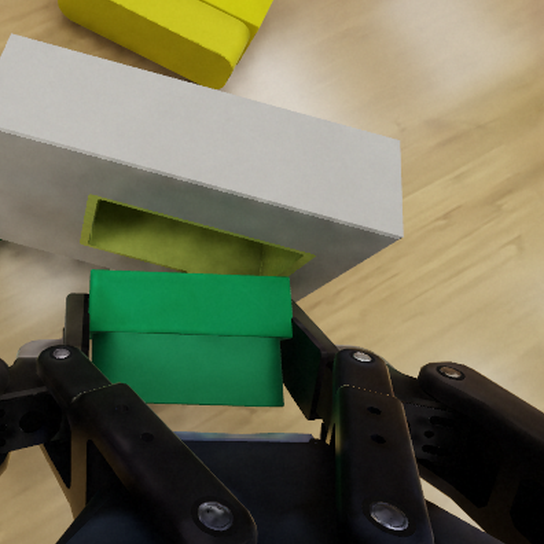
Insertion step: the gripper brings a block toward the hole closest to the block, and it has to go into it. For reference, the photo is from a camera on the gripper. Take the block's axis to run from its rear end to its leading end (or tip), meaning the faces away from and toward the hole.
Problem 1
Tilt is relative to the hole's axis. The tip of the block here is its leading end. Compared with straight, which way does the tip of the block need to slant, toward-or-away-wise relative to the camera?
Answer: Away from the camera

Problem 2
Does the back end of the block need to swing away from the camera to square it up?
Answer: No

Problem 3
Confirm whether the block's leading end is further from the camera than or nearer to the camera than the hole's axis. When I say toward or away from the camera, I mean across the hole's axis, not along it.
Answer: further

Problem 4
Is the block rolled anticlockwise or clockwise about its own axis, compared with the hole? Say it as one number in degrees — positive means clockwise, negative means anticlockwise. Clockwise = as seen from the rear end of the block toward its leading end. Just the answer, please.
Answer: -3.8

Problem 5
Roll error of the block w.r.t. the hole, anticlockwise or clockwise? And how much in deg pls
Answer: anticlockwise, 3.8 deg

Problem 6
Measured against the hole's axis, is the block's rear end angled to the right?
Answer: yes

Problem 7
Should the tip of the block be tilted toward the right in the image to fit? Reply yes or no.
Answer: yes

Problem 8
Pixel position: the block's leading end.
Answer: (181, 282)

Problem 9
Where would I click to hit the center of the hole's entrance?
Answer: (186, 249)

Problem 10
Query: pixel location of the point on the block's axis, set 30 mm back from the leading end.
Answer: (182, 373)

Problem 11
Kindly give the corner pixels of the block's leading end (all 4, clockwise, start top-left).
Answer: (90, 269), (290, 276), (257, 294), (89, 288)

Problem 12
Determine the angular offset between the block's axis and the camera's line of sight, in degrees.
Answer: 78.3 deg

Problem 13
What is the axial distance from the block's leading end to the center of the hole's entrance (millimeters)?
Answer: 11.1 mm

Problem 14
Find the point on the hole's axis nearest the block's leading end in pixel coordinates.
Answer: (180, 278)

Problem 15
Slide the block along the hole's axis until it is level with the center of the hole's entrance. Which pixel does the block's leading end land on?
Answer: (186, 254)
